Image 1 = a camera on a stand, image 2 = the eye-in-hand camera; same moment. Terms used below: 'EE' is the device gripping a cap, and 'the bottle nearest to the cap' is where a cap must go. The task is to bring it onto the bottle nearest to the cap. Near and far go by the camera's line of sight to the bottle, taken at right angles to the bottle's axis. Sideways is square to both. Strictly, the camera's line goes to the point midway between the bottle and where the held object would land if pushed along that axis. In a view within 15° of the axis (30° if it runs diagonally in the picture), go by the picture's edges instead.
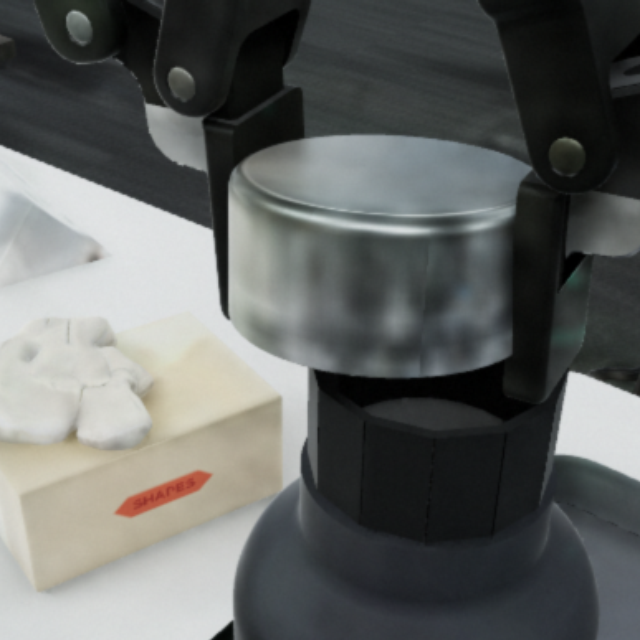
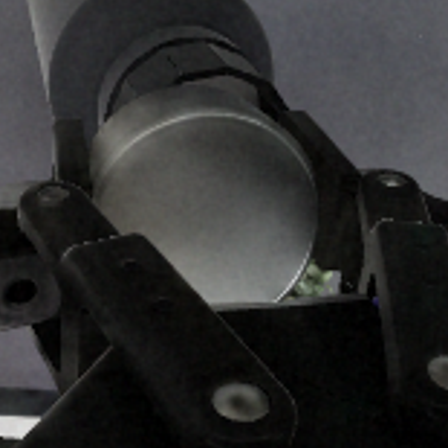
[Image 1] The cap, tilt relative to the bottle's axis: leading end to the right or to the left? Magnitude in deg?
Right, 0.5°
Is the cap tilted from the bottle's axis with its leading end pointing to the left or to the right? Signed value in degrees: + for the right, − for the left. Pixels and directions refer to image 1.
0.5
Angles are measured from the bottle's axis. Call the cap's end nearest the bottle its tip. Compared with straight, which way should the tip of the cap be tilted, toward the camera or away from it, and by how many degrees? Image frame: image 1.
Away from the camera, 9.4°
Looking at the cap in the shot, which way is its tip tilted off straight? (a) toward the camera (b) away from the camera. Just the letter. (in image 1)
a
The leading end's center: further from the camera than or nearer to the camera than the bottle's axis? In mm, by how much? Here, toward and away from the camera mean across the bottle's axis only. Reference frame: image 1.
Nearer, 1 mm
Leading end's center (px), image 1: (381, 313)
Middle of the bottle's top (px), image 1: (438, 358)
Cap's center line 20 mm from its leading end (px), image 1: (387, 195)
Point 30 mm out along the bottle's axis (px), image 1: (453, 197)
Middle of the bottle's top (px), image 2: (213, 155)
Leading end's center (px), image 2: (185, 193)
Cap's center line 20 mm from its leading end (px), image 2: (202, 224)
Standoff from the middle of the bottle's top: 9 mm
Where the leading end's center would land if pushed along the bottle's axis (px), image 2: (177, 176)
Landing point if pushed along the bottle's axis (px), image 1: (379, 357)
